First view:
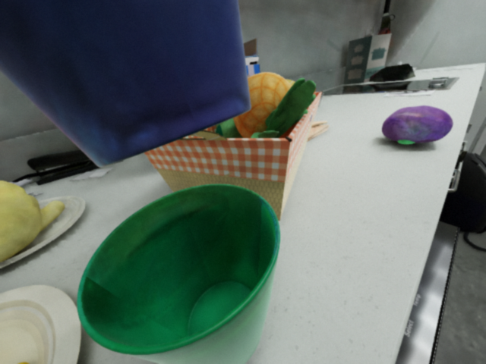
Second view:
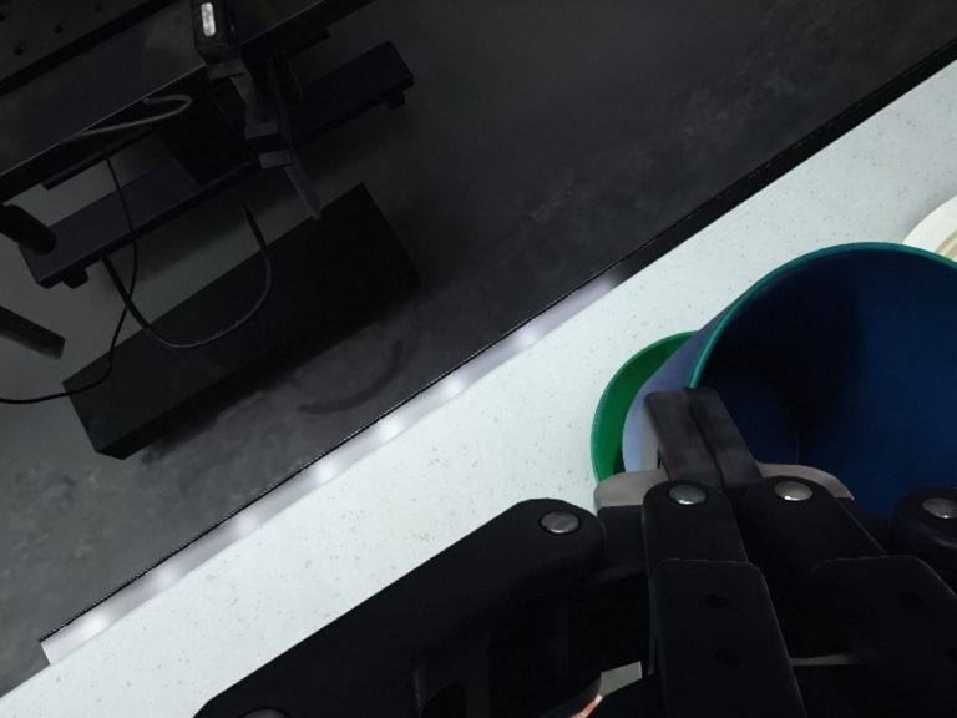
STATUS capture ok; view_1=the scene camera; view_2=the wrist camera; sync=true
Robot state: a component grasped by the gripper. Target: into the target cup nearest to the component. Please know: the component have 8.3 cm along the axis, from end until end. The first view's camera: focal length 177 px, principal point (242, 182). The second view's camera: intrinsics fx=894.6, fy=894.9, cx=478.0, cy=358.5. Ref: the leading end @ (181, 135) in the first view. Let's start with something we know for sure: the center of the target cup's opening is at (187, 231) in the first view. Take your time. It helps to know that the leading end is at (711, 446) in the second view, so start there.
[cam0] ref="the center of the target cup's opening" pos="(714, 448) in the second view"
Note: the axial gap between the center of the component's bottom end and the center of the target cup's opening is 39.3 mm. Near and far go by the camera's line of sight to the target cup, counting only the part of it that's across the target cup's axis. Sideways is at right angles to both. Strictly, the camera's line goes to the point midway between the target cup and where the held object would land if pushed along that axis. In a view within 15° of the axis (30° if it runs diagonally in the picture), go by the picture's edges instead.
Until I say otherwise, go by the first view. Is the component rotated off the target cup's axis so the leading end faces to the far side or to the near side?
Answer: Near side

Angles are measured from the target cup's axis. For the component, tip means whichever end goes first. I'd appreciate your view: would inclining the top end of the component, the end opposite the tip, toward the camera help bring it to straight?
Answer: Yes

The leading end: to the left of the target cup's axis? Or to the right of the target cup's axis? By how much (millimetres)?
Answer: Right, 10.4 mm

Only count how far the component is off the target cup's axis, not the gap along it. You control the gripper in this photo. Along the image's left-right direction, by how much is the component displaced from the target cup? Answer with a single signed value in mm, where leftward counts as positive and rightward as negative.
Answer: -10.4 mm

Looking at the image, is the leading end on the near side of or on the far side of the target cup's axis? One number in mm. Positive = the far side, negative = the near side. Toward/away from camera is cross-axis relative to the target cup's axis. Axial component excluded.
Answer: 1.9

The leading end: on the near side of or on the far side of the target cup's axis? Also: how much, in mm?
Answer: Far side, 1.9 mm

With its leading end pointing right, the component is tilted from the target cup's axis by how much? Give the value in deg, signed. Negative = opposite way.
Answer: 6.7

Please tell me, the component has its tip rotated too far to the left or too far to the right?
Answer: Too far to the right.
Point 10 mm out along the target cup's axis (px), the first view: (180, 214)
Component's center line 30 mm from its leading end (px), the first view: (134, 34)
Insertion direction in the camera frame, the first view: [0.14, 0.85, 0.50]
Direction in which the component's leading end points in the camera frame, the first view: [0.33, 0.87, 0.36]
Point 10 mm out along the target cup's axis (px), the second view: (721, 443)
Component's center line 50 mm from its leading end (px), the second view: (799, 449)
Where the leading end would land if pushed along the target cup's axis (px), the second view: (686, 464)
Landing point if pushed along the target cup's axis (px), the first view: (209, 219)
